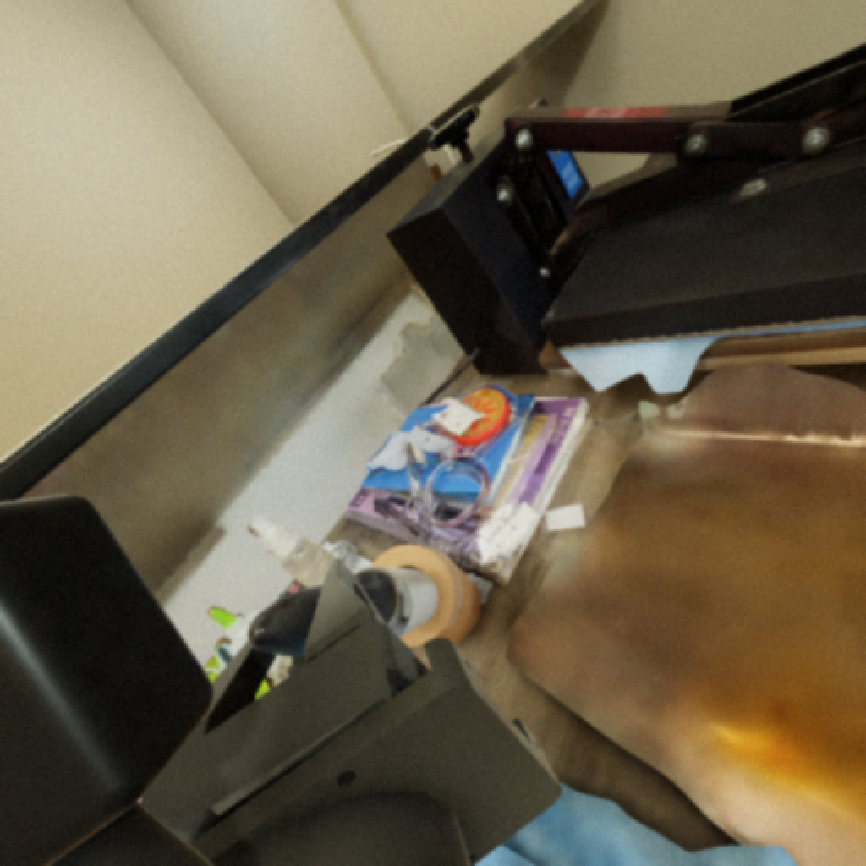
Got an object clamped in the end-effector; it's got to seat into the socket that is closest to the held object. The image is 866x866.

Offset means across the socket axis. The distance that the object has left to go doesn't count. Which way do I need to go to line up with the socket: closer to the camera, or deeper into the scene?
Deeper into the scene.
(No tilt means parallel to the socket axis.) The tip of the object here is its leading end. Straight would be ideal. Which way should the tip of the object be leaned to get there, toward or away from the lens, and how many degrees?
Toward the lens, 5°
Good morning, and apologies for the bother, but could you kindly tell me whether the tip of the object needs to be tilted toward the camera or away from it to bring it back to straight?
Toward
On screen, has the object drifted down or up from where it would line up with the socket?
Down
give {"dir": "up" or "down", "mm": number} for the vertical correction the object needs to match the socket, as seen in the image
{"dir": "up", "mm": 3}
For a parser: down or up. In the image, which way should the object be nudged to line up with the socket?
up
